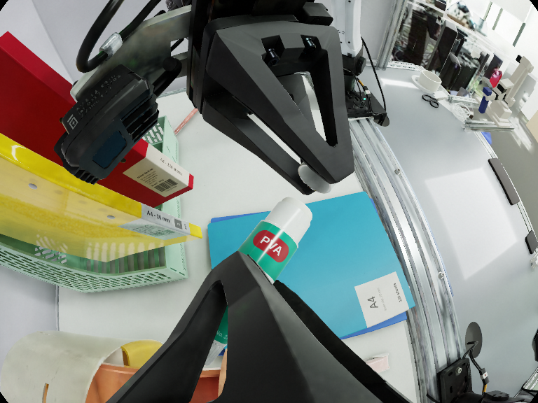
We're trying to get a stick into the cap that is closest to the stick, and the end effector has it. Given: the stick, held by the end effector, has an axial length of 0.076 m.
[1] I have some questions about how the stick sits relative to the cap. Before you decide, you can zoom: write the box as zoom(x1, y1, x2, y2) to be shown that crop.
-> zoom(230, 140, 360, 270)
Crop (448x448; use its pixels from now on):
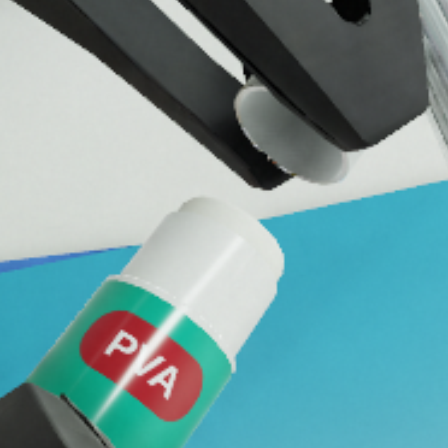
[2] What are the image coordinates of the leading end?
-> (234, 235)
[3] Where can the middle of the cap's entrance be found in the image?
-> (290, 136)
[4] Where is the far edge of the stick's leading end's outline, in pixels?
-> (218, 255)
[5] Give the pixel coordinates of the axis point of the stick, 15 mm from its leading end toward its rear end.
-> (170, 325)
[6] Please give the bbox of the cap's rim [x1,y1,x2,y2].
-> [240, 90, 343, 180]
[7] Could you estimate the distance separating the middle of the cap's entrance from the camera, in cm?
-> 11.3 cm
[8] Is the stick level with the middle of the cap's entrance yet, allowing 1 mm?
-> no
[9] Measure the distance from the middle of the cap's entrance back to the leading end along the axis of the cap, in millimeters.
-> 18.8
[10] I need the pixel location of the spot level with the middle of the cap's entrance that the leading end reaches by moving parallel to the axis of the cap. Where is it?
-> (311, 137)
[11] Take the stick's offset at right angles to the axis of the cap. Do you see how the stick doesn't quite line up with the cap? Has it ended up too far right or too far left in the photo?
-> It's ended up too far right.
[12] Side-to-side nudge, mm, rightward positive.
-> -2.4 mm
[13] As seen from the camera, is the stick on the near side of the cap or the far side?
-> near
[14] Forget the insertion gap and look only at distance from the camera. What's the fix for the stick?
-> Move it away from the camera.
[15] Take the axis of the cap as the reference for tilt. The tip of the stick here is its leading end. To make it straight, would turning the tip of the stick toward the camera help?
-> Yes
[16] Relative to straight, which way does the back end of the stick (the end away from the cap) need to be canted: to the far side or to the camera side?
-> Far side
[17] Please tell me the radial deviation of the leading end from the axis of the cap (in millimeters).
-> 4.2
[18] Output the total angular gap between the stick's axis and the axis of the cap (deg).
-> 6
